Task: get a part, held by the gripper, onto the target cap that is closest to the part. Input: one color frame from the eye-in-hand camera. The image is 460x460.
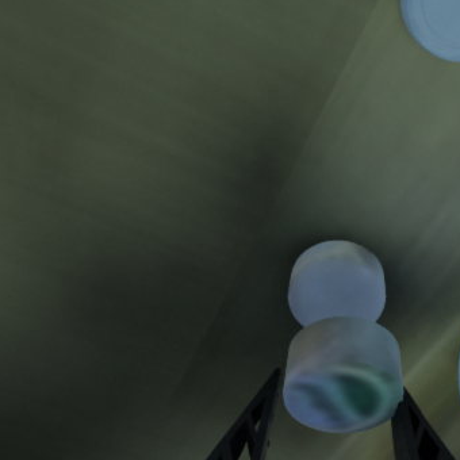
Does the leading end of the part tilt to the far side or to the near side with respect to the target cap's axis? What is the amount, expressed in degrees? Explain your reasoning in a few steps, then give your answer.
Leading end at [344, 354]
10 mm back along its center line: [343, 384]
If it were straight, that would be at [343, 382]
The difference has a component of 2.7 px to the far side
At about 2.59 px/mm, that's 2.7 / 2.59 = 1.0 mm
Its back end leans asin(1.0 / 10) = 6° that way, so its leading end points to the near side
Answer: Near side, 6°
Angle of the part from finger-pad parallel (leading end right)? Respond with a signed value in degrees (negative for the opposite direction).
1
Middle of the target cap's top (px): [336, 301]
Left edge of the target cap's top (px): [287, 300]
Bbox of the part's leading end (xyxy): [288, 315, 399, 388]
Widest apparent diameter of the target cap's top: 98 px
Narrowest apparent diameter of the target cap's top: 77 px
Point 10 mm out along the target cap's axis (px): [336, 321]
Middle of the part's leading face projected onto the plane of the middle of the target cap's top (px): [345, 302]
